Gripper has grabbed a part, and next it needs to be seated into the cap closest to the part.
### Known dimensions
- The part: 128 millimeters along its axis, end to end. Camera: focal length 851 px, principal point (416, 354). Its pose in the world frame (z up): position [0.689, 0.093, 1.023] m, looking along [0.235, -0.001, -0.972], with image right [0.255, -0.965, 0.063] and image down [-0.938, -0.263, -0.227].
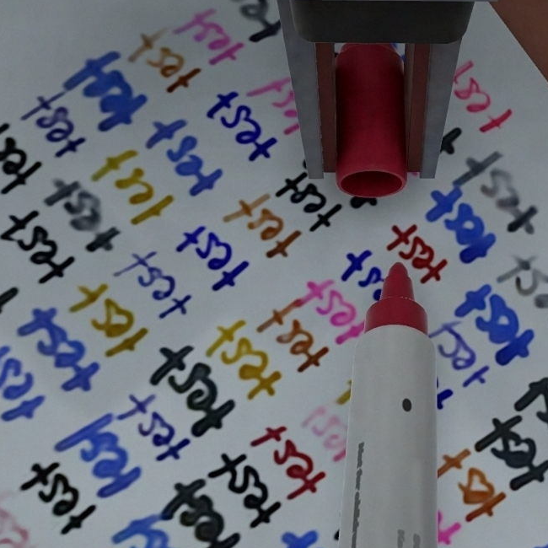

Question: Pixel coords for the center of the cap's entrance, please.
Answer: (371, 184)

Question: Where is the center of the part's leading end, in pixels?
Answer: (398, 263)

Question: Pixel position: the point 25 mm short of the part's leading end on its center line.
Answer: (395, 345)

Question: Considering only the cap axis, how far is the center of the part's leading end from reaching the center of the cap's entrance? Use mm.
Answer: 19 mm

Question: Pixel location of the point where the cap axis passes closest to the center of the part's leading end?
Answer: (373, 264)

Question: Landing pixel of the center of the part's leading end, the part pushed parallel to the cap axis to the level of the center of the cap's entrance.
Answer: (396, 182)

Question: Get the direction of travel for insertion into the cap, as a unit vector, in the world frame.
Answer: [0.96, 0.29, 0.01]

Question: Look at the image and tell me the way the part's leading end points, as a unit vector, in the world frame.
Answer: [0.85, 0.18, -0.49]

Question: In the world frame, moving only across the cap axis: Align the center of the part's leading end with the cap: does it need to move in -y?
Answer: no

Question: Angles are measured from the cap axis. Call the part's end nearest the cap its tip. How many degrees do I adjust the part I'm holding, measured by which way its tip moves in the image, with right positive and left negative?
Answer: -3°

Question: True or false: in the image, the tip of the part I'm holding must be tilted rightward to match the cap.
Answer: False

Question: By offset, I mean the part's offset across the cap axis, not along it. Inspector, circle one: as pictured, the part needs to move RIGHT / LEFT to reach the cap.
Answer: Left

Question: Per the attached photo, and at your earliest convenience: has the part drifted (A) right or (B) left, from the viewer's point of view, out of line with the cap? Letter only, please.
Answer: A

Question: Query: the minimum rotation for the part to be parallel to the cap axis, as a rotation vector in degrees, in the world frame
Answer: [9, -28, 4]

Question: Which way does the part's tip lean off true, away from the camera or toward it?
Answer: Away

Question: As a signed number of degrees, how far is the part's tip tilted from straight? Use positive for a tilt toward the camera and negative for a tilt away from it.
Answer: -30°

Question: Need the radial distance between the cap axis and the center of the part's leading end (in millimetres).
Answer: 6
